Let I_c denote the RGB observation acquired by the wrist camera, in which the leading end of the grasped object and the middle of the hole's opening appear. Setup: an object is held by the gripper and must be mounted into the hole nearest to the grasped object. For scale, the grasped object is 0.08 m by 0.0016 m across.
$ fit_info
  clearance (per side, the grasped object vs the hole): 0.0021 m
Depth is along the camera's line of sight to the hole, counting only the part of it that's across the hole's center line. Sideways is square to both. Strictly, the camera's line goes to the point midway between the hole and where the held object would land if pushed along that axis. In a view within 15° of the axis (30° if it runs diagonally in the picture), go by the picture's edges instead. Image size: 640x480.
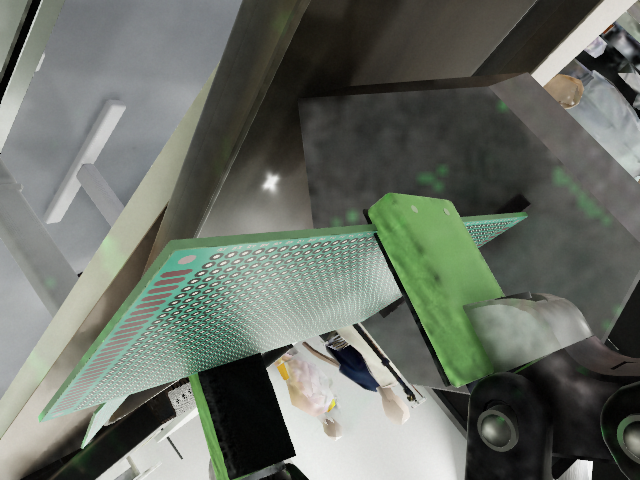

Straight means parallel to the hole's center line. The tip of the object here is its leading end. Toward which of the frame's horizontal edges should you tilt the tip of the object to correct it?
Toward the top edge
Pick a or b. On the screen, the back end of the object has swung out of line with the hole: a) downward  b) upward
b
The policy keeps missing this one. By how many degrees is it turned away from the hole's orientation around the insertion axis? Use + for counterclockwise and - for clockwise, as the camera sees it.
-3°
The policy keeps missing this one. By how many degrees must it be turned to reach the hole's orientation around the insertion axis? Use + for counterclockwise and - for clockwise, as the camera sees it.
3°
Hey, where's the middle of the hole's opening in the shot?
(440, 266)
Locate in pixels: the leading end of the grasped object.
(432, 274)
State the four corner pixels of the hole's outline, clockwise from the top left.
(375, 307), (519, 191), (533, 206), (383, 318)
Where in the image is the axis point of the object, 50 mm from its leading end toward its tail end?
(342, 296)
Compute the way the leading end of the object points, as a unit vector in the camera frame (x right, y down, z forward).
[0.69, -0.07, 0.72]
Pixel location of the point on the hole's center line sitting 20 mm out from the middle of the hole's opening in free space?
(412, 289)
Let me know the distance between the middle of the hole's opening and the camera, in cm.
18.1 cm
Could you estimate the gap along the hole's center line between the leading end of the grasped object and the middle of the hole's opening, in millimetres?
6.4 mm
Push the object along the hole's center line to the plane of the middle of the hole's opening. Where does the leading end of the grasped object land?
(440, 267)
